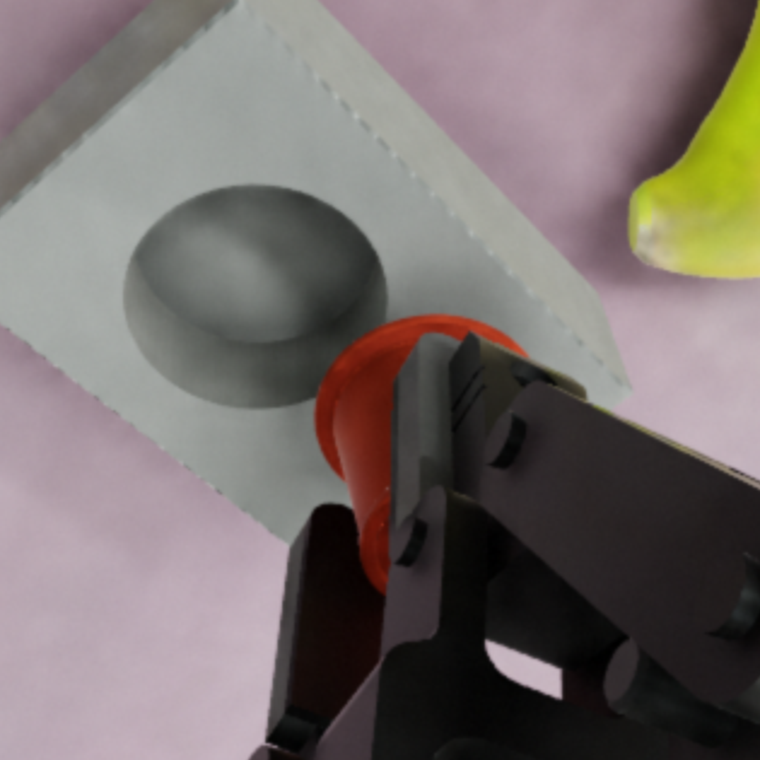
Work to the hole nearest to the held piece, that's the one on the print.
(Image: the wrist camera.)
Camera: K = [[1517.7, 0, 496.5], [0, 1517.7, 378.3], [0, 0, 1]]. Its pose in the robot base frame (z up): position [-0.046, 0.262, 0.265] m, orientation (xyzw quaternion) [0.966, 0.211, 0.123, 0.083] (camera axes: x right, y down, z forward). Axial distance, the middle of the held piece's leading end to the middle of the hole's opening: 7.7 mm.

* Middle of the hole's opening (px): [257, 302]
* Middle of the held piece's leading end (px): [430, 410]
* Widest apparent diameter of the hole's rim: 264 px
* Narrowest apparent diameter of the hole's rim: 223 px
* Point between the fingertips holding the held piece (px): [429, 498]
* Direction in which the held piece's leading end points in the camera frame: [-0.12, -0.55, 0.82]
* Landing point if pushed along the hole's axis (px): [425, 378]
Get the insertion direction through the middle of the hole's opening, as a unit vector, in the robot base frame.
[-0.10, 0.36, -0.93]
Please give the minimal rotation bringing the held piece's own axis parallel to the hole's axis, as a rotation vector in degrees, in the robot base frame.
[0, 0, 0]
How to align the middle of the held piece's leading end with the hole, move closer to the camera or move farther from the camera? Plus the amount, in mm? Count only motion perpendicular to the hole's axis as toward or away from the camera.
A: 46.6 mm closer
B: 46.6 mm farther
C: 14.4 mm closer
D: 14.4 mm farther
C
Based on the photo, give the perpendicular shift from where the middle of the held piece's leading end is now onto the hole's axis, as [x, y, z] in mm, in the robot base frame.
[-25.8, 0.8, 3.2]
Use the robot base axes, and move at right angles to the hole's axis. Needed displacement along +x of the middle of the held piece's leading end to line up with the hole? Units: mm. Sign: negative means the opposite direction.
-25.8
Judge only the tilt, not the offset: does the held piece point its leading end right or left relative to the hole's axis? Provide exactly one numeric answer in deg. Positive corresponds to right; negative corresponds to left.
1
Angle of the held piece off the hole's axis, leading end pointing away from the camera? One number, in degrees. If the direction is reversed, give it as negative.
0
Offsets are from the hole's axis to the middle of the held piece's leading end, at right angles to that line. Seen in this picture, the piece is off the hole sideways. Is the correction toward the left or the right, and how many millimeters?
Toward the left, 21.7 mm
